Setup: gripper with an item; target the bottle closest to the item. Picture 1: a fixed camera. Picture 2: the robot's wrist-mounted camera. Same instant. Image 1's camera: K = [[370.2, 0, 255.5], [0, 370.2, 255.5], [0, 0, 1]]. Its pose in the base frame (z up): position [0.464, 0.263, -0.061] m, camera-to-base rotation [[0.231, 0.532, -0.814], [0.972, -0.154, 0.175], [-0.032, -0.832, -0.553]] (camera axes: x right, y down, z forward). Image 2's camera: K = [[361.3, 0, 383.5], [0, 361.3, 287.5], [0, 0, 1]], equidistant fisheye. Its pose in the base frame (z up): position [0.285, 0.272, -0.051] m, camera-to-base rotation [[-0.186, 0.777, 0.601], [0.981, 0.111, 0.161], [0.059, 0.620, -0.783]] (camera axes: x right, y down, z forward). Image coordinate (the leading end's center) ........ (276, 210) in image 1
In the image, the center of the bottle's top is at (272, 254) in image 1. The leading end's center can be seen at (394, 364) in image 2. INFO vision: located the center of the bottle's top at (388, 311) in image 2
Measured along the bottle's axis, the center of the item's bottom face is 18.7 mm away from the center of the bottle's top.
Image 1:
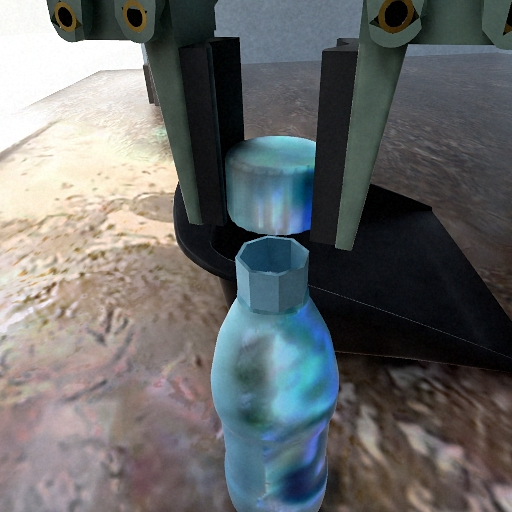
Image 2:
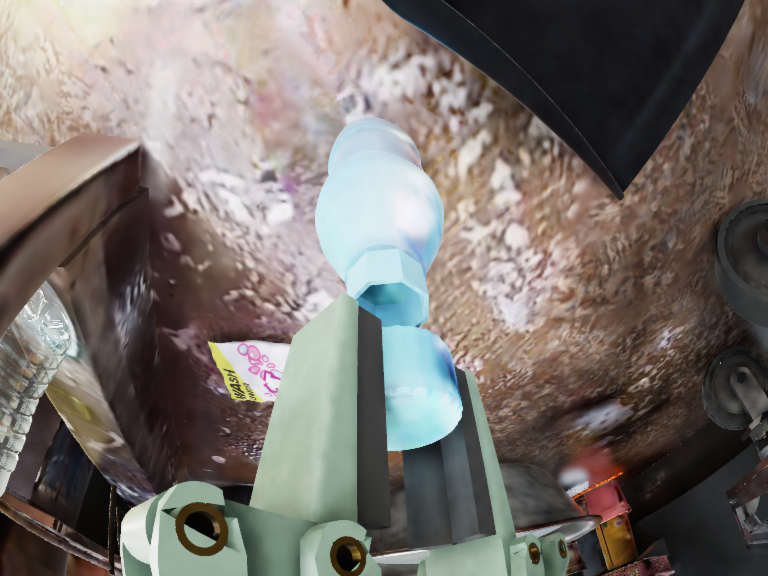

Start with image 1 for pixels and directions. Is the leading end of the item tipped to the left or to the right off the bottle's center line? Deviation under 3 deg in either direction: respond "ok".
ok

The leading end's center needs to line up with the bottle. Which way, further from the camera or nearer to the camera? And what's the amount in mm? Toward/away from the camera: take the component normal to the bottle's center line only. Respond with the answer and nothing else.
2.4 mm further

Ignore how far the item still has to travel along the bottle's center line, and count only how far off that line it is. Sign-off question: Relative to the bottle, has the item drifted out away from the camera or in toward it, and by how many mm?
In toward the camera, 2.4 mm

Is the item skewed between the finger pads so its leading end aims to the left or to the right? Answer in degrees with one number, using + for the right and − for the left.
0
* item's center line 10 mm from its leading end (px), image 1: (277, 181)
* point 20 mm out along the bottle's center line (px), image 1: (272, 203)
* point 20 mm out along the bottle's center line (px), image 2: (393, 361)
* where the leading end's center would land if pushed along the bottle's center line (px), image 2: (389, 318)
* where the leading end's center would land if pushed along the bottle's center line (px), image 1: (276, 258)

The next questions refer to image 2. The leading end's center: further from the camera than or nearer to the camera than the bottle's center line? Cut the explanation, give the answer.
further
